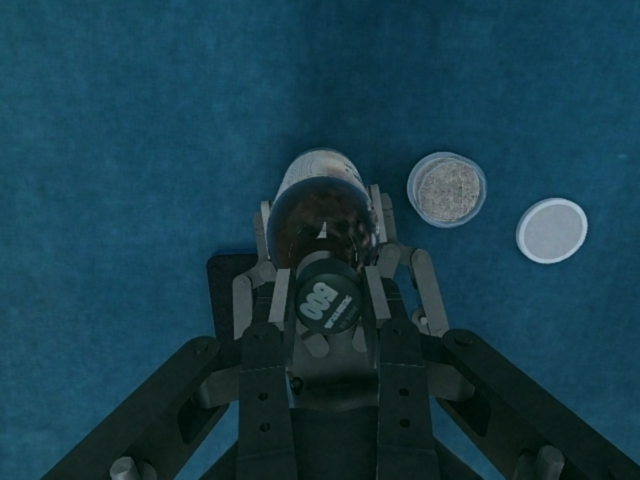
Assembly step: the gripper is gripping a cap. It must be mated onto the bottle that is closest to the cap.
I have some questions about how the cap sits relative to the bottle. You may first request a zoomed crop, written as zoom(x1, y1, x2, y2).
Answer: zoom(270, 250, 380, 360)
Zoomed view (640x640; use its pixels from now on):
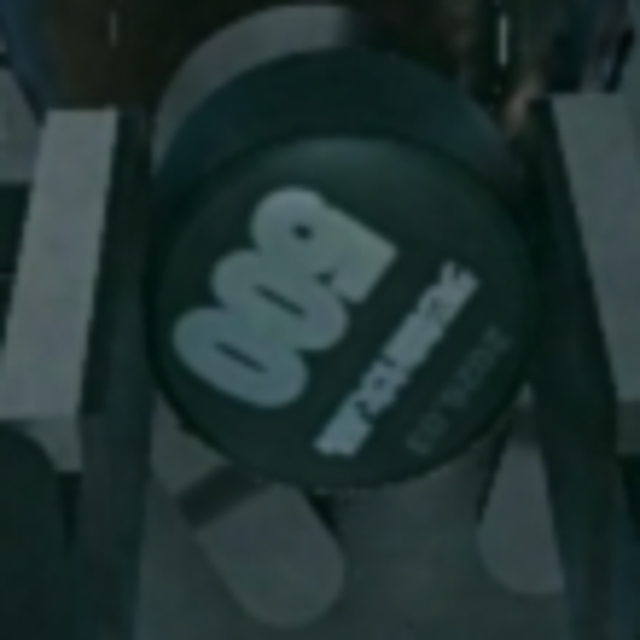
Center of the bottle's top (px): [311, 152]
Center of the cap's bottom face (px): [337, 221]
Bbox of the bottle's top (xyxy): [152, 3, 471, 294]
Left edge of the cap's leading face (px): [148, 227]
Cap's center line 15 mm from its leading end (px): [341, 317]
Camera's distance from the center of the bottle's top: 18.3 cm
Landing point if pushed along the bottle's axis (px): [336, 197]
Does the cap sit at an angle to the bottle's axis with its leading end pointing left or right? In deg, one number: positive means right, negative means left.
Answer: 0
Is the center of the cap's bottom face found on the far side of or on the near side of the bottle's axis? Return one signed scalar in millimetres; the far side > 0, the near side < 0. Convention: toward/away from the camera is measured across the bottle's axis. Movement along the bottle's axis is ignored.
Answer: 3.7
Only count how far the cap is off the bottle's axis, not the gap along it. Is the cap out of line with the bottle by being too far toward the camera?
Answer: No
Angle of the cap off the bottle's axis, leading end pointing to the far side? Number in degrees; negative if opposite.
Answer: 0
